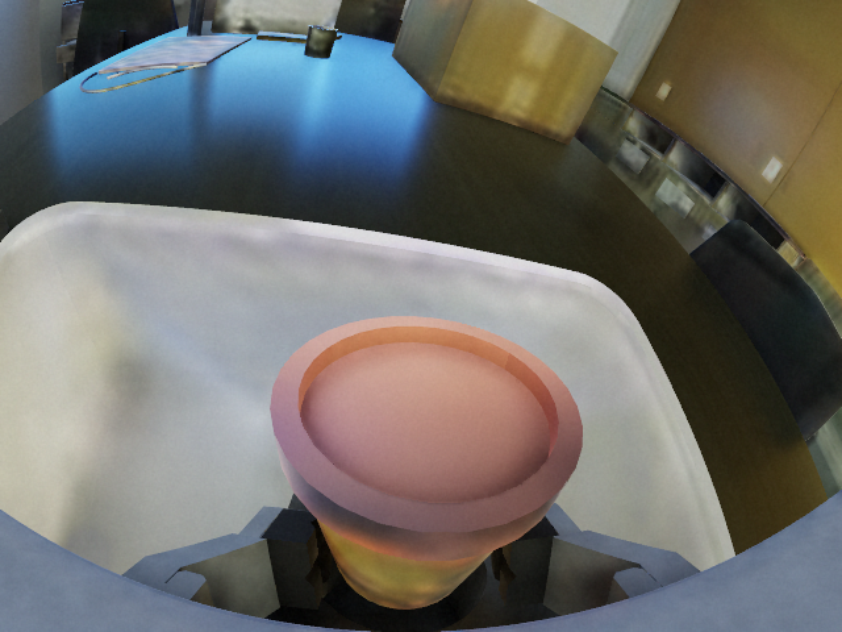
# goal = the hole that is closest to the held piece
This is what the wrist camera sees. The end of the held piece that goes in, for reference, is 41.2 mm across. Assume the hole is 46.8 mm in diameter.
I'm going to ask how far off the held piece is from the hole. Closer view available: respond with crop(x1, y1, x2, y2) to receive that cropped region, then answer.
crop(80, 132, 580, 632)
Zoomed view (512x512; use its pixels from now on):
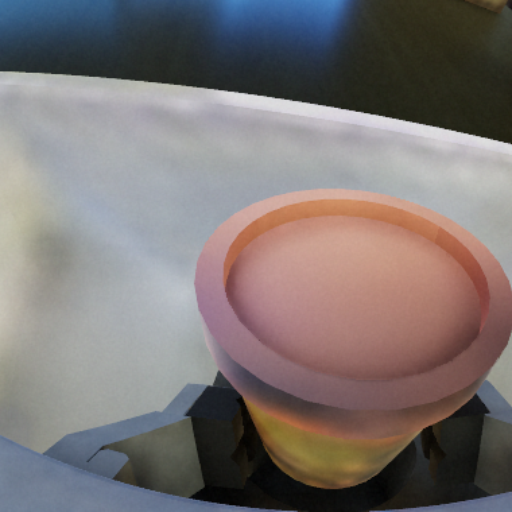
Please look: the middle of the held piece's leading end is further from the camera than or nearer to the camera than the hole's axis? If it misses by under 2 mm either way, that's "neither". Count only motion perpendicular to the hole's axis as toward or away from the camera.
neither
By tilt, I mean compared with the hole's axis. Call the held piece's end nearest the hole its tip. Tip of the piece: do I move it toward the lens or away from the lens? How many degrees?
Toward the lens, 18°
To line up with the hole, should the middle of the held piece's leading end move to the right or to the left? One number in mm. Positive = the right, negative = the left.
0
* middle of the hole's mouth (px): x=327, y=441
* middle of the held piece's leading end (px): x=330, y=426
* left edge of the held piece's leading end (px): x=262, y=413
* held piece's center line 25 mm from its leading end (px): x=340, y=374
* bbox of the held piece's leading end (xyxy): [260, 372, 398, 489]
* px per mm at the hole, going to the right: 3.9
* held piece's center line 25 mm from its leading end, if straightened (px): x=342, y=348
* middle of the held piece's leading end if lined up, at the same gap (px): x=329, y=427
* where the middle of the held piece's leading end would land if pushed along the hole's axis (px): x=327, y=440
